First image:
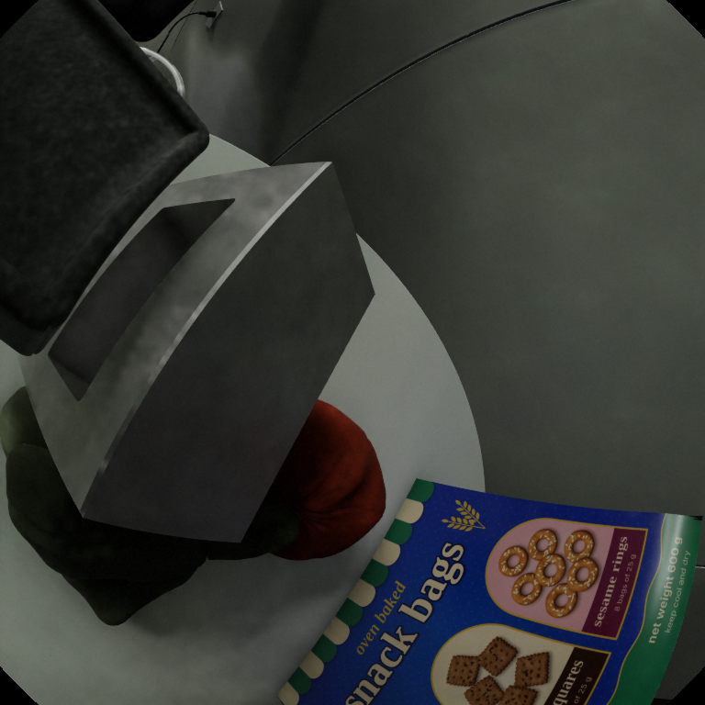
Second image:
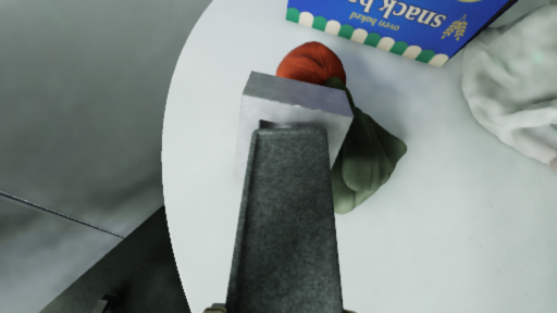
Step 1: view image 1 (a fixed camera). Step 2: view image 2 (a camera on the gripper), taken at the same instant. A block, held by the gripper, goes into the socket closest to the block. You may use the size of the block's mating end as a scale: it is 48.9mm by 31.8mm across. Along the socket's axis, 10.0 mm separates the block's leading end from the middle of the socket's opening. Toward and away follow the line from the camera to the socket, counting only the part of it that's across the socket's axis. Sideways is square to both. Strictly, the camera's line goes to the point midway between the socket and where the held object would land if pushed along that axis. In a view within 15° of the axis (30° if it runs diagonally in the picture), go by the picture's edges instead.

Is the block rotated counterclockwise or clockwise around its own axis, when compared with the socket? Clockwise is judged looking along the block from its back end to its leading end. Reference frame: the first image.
counterclockwise
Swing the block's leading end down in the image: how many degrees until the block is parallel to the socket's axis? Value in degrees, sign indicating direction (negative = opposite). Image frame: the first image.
6
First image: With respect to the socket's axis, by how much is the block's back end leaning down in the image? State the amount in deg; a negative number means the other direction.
6
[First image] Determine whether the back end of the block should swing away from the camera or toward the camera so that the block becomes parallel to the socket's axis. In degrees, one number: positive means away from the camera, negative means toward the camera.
-12
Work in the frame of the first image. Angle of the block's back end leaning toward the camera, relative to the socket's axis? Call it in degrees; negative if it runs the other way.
-12
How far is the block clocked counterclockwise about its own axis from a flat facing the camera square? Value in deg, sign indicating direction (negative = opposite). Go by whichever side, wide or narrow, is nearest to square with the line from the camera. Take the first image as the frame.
28
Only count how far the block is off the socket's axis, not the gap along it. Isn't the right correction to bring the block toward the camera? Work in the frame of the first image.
No
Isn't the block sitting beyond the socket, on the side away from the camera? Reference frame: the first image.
No
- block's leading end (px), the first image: (113, 245)
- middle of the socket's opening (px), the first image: (124, 279)
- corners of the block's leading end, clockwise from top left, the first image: (143, 205), (216, 141), (59, 336), (38, 358)
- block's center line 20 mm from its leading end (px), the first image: (43, 178)
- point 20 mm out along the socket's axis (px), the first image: (67, 215)
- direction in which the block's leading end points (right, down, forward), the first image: [0.47, 0.52, 0.72]
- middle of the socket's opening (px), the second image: (289, 145)
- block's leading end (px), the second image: (290, 142)
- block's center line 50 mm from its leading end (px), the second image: (289, 208)
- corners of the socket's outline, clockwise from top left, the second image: (259, 119), (329, 133), (316, 168), (252, 156)
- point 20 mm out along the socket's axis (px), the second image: (288, 162)
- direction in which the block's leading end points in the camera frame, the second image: [0.05, -0.79, 0.62]
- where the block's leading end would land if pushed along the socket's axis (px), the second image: (291, 134)
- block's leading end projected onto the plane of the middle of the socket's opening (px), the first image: (144, 279)
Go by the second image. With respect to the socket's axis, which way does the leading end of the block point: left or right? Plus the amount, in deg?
left, 1°
